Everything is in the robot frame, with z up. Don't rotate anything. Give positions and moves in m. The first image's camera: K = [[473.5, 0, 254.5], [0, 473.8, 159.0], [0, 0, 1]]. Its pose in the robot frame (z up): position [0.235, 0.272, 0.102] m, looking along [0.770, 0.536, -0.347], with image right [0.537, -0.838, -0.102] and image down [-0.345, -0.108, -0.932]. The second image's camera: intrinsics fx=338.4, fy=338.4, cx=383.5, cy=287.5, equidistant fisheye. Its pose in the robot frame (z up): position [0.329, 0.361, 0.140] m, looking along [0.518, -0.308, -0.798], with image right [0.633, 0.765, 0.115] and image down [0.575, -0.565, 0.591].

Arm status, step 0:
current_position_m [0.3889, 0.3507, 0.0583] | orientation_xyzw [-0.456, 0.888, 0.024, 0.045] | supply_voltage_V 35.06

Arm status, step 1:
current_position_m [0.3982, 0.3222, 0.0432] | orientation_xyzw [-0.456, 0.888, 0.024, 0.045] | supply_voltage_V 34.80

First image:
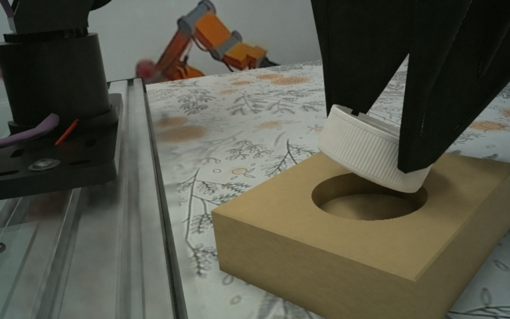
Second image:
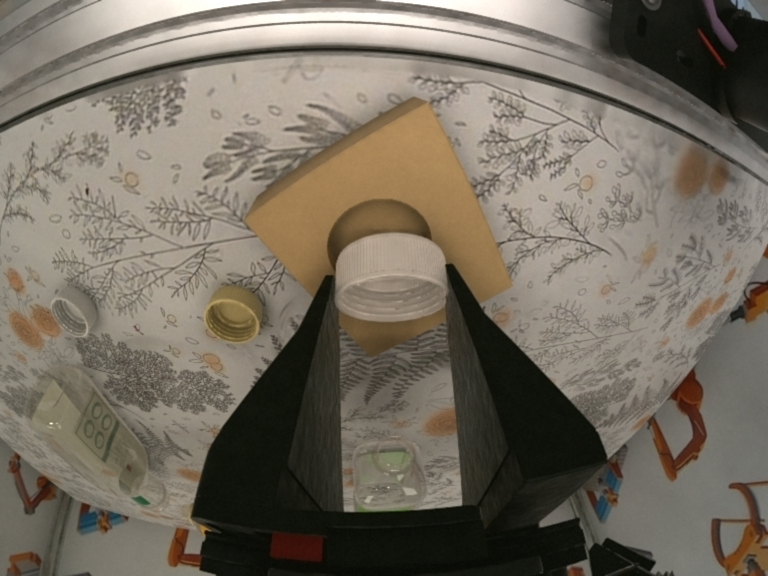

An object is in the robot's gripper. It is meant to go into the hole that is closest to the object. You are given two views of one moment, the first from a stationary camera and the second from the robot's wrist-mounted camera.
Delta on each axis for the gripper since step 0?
[0.0093, -0.0285, -0.0151]

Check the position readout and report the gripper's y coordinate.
0.3222 m

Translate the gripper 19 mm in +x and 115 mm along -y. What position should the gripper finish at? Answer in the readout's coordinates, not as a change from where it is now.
[0.4172, 0.2072, 0.0432]
